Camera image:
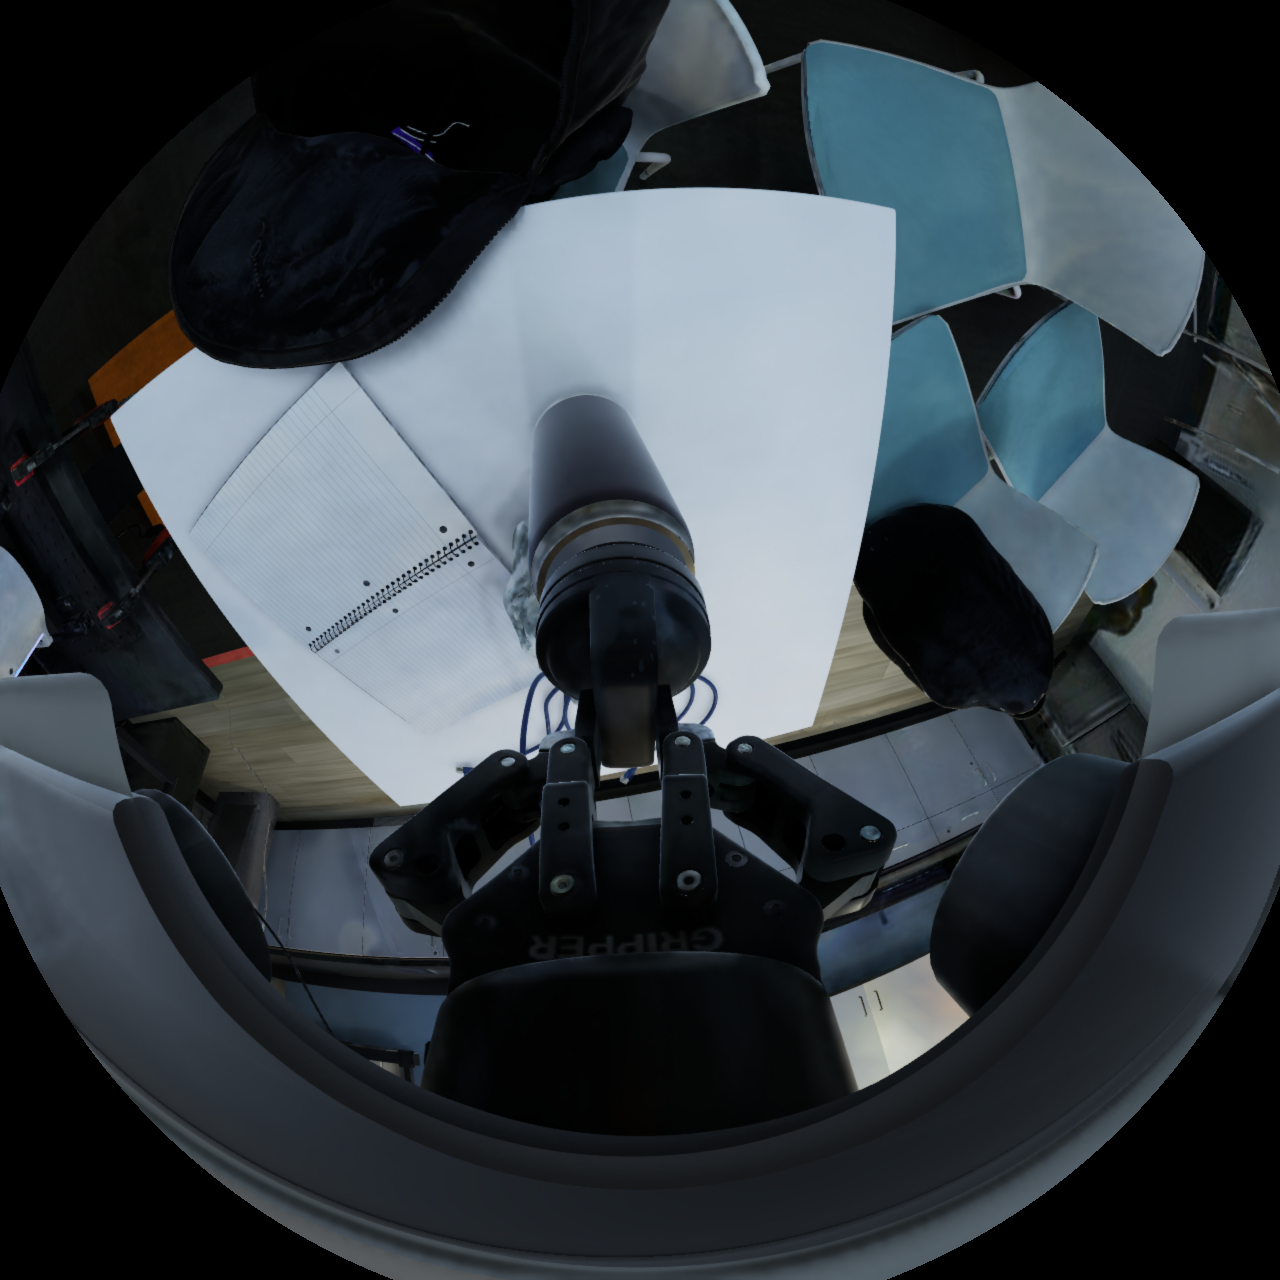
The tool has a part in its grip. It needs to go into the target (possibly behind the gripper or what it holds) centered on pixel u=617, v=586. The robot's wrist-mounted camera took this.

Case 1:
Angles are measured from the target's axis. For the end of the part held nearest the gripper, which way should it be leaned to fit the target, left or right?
right
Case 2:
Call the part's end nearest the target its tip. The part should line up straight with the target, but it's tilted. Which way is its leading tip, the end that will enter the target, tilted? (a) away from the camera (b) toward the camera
a
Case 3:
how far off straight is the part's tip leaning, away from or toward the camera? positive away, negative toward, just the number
+2°
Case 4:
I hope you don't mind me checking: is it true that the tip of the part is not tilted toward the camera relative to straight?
Yes
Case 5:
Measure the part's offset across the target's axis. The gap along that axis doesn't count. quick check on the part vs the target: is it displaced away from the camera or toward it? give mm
away from the camera, 5.3 mm
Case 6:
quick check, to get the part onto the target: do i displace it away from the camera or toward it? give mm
toward the camera, 5.3 mm
